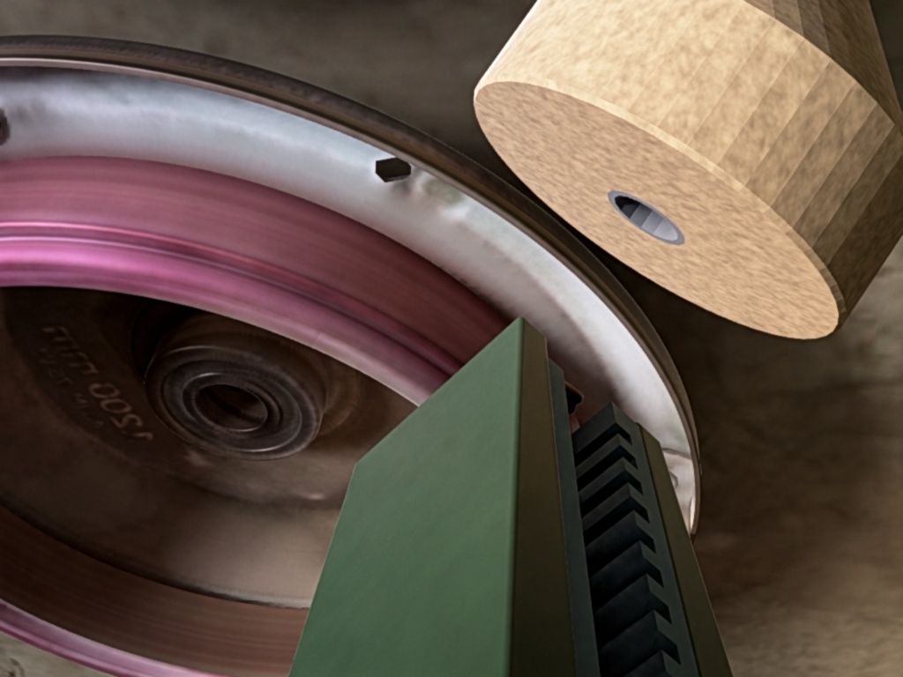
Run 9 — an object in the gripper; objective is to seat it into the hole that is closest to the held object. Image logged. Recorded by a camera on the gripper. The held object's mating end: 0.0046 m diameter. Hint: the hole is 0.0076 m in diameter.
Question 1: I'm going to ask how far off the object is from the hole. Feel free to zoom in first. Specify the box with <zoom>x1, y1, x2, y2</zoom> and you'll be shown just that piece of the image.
<zoom>510, 130, 850, 470</zoom>
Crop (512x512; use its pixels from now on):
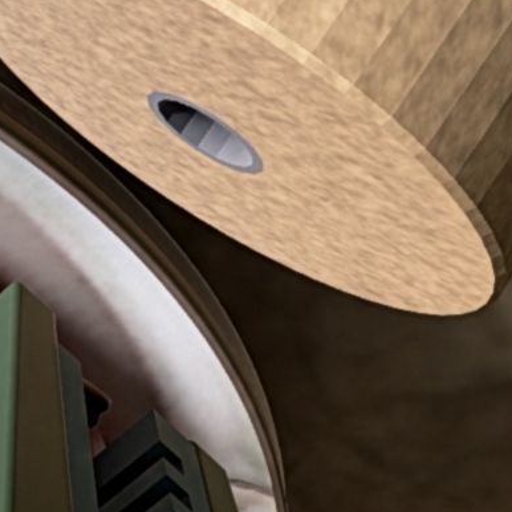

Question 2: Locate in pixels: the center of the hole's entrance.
(204, 133)

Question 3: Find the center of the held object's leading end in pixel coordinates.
(85, 381)

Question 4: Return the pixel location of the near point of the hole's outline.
(213, 119)

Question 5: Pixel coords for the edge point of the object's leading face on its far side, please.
(83, 383)

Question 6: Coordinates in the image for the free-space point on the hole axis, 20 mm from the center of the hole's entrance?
(39, 371)

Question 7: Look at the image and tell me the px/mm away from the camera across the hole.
4.1

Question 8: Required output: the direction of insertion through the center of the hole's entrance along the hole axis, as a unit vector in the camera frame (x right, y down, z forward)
[0.57, -0.82, 0.08]

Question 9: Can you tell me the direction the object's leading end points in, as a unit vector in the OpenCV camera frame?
[0.59, -0.81, 0.03]

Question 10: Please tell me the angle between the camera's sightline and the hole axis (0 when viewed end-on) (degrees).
74

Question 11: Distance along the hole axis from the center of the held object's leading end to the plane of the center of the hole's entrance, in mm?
19.1 mm

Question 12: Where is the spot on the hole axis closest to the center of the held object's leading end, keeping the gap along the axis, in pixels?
(47, 360)

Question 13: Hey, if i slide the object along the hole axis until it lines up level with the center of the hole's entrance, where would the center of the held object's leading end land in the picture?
(246, 147)

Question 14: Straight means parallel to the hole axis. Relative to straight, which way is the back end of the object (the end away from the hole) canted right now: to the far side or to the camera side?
Far side

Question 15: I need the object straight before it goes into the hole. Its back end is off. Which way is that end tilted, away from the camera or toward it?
Away from the camera.

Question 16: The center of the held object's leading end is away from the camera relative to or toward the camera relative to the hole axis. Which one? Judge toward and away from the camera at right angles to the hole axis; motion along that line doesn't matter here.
toward

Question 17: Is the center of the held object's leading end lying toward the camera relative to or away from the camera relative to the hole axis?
toward
